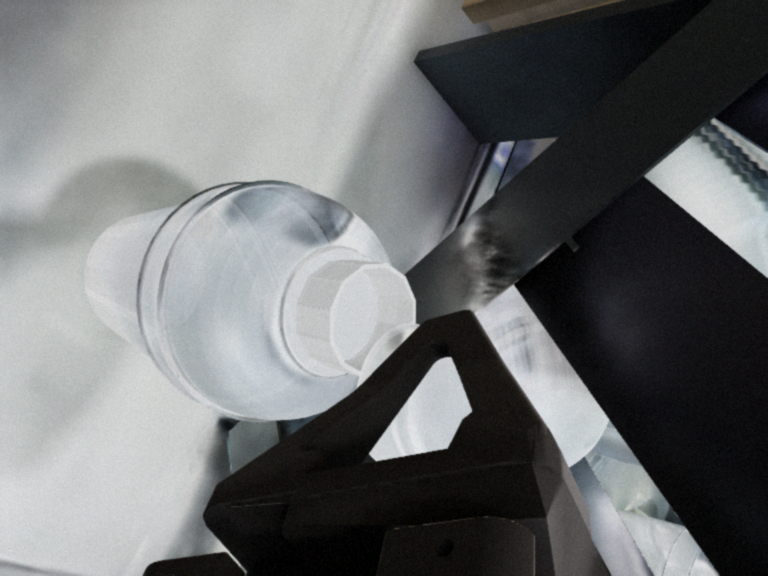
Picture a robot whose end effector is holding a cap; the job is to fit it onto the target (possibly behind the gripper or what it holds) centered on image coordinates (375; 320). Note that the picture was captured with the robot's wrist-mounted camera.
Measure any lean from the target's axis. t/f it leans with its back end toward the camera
false
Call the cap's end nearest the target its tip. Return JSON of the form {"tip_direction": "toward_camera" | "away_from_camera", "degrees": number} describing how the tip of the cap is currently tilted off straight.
{"tip_direction": "toward_camera", "degrees": 3}
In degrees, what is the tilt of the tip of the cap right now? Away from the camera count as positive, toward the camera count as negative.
-3°
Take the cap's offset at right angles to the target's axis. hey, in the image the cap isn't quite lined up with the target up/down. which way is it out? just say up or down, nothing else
down
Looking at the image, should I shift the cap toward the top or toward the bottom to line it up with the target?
Shift it toward the top of the image.
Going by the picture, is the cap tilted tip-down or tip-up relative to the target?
tip-down
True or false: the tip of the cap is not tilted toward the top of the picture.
True
